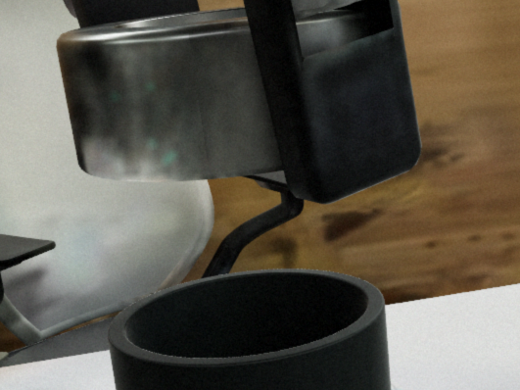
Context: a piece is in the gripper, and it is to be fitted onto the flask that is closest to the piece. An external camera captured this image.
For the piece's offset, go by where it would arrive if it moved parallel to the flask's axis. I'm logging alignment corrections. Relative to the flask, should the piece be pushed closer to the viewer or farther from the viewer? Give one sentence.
It should be pushed closer to the viewer.
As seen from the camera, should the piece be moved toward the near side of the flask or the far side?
near
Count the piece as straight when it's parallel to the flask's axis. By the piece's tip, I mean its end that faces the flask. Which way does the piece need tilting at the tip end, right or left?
Left
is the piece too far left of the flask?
no
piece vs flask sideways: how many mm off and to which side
3.3 mm, right
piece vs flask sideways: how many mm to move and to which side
3.3 mm, left
